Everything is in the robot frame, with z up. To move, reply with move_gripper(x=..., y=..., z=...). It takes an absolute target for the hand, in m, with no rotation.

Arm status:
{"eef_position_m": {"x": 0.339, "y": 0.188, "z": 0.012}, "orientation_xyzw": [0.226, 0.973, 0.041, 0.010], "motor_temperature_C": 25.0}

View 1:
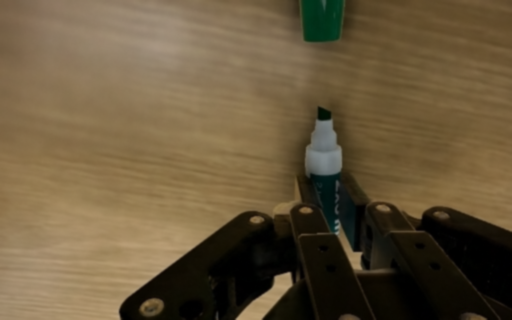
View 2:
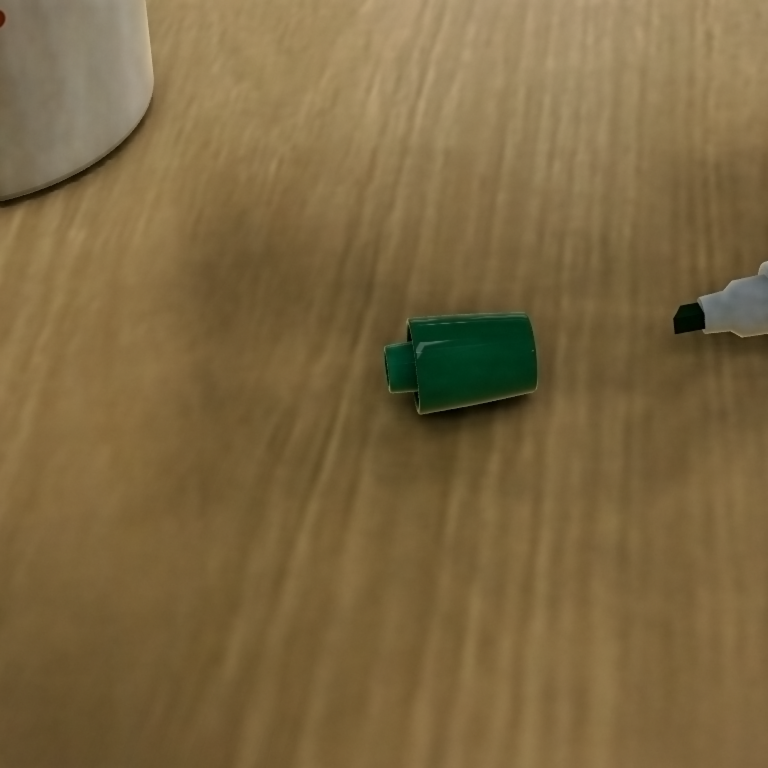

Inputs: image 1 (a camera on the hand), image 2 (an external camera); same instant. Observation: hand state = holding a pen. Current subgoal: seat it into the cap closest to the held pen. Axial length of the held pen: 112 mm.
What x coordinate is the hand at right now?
0.339
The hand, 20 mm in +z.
move_gripper(x=0.339, y=0.188, z=0.032)
